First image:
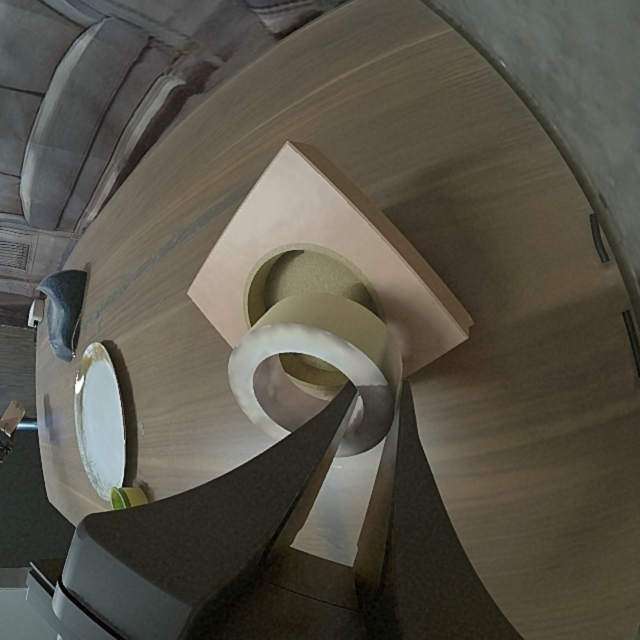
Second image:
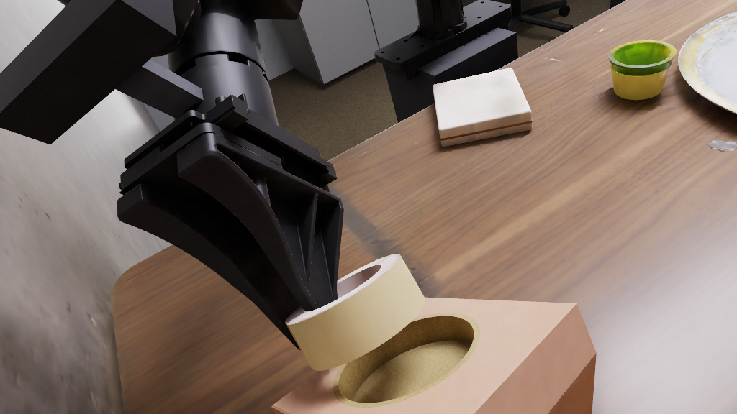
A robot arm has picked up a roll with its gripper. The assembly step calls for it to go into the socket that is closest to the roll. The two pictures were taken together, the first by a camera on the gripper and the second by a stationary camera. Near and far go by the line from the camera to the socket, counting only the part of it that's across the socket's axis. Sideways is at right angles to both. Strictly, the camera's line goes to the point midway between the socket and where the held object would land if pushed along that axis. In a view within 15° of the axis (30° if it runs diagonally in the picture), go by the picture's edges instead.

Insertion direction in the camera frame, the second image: [0.40, 0.91, 0.13]
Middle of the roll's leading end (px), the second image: (367, 330)
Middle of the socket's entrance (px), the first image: (307, 323)
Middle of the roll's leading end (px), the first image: (325, 363)
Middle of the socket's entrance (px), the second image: (404, 354)
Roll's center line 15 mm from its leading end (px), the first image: (314, 383)
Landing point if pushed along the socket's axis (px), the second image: (378, 353)
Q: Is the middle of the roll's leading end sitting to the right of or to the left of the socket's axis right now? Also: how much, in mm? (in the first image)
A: 19 mm right
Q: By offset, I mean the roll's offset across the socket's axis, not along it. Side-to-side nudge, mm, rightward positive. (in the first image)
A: -19 mm
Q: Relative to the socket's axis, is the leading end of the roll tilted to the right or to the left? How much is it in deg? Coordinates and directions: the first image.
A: 8 deg left
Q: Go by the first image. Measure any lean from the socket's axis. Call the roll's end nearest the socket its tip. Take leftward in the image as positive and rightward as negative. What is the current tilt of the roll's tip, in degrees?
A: 8°
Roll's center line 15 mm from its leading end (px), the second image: (353, 305)
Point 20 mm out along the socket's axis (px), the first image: (287, 341)
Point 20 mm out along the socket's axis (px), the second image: (389, 320)
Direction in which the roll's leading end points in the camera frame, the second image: [0.49, 0.87, 0.04]
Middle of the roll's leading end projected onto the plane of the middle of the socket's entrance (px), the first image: (337, 348)
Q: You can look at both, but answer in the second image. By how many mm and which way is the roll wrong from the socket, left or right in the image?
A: 12 mm left
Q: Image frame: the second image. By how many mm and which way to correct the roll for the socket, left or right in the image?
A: 12 mm right
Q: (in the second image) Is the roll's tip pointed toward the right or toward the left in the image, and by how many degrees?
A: Toward the right, 5°
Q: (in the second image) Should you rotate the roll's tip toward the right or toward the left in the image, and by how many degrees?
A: Toward the left, 5°
